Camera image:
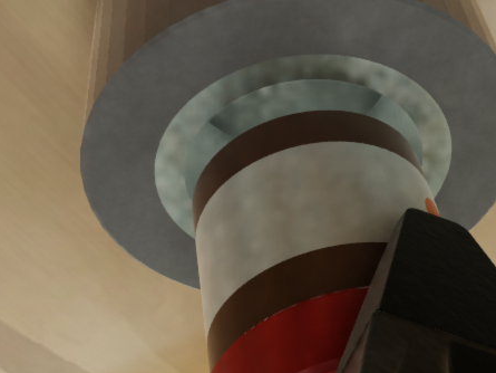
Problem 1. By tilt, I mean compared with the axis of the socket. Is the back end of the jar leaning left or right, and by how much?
Right, 3.8°

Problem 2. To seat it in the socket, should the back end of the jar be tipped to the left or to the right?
left
